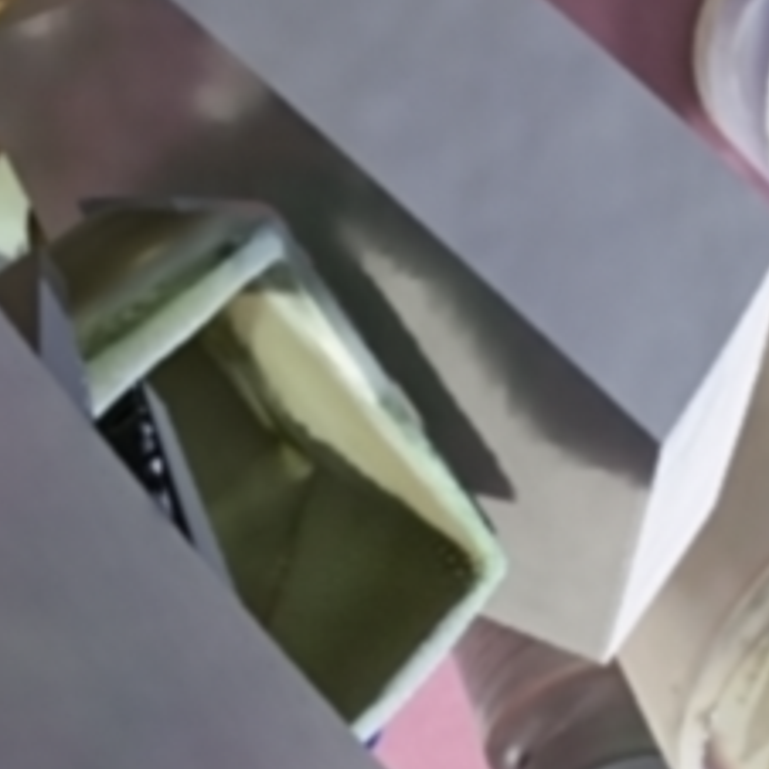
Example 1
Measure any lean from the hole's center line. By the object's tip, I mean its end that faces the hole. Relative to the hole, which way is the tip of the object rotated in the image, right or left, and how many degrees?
Right, 3 degrees
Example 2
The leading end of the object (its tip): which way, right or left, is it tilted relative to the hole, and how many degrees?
Right, 3°
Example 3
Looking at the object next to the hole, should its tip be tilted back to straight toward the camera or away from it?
Its tip should be tilted back away from the camera.
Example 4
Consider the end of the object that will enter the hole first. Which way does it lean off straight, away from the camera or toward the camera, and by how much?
Toward the camera, 2°
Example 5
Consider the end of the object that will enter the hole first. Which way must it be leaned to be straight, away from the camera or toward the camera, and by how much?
Away from the camera, 2°
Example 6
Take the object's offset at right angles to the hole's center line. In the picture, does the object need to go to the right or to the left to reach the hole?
It needs to go to the left.
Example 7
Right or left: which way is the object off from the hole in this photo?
It's off to the right.
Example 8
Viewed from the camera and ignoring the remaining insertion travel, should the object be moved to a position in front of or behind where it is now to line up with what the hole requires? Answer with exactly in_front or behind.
behind
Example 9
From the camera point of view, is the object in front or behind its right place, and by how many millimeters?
In front, 20.8 mm
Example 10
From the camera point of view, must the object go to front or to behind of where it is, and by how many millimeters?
To behind, 20.8 mm
